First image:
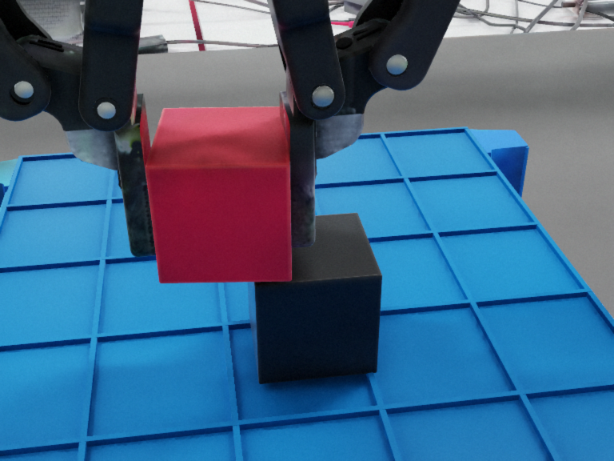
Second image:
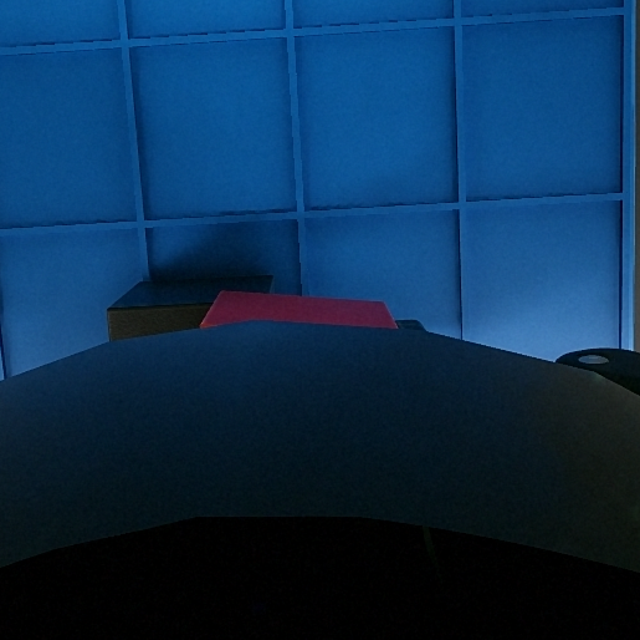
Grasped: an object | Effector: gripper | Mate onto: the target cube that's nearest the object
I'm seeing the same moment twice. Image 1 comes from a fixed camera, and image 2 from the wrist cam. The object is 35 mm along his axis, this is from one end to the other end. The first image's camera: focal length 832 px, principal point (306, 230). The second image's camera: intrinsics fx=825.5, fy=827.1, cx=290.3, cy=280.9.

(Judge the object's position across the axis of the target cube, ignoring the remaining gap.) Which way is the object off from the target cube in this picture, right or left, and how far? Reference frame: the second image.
Right, 21.6 mm
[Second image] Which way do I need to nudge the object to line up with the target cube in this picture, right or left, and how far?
Left, 21.6 mm
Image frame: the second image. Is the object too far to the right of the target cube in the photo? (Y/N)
Y
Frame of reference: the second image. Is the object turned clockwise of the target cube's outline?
Yes.
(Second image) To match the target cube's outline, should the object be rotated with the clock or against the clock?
against
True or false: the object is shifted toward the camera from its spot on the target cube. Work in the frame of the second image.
True
